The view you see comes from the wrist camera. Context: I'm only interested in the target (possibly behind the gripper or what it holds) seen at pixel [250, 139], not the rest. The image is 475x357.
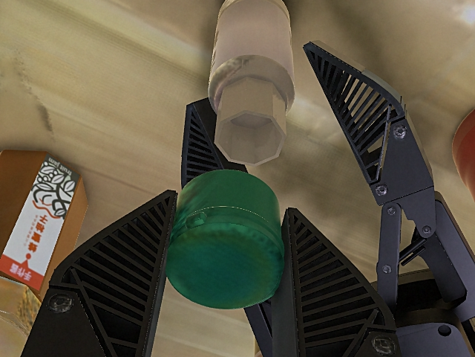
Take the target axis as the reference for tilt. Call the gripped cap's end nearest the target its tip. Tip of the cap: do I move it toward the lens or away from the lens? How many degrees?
Toward the lens, 6°
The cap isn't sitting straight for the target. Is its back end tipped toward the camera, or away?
Toward
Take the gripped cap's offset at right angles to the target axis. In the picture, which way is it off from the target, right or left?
left
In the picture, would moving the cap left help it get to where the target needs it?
No
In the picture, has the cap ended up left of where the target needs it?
Yes
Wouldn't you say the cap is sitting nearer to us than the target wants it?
Yes
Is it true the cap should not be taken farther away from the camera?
No
